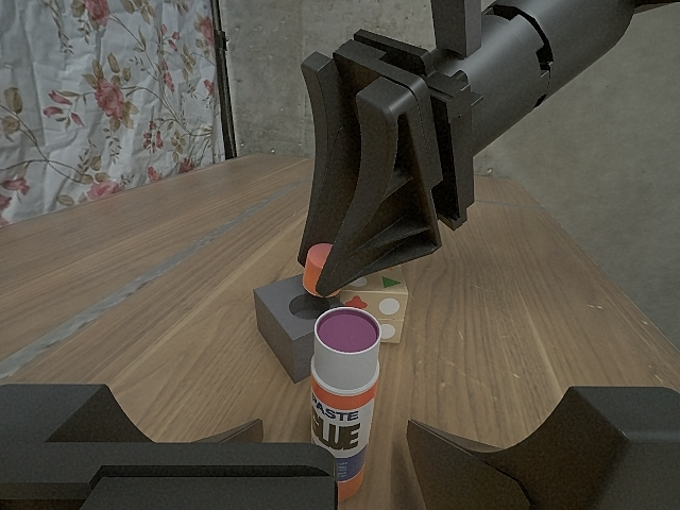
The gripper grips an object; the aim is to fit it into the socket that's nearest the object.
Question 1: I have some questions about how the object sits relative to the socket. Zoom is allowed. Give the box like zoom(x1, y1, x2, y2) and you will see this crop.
zoom(270, 240, 380, 350)
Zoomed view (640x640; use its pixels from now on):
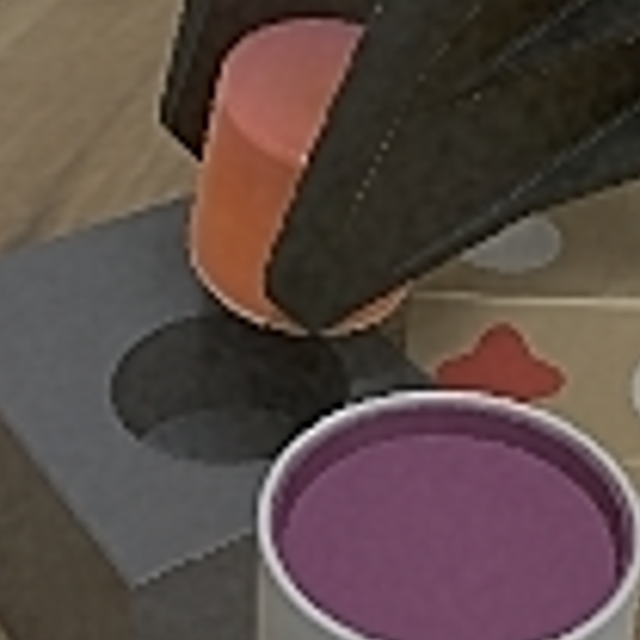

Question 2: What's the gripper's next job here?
Swing the object's back end 9 deg left and 11 deg away from the camera, pivoting on its lower end. Move the object 8.4 mm left and 7.0 mm toward the camera. Then guide it straight in.
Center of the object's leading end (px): (301, 249)
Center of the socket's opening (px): (230, 383)
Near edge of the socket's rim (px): (228, 464)
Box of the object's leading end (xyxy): [188, 172, 411, 335]
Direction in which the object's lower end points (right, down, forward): [-0.21, 0.76, 0.61]
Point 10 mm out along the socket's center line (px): (230, 315)

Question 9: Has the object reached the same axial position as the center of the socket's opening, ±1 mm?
No
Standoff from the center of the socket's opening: 14.4 mm
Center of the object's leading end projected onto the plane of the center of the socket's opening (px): (299, 346)
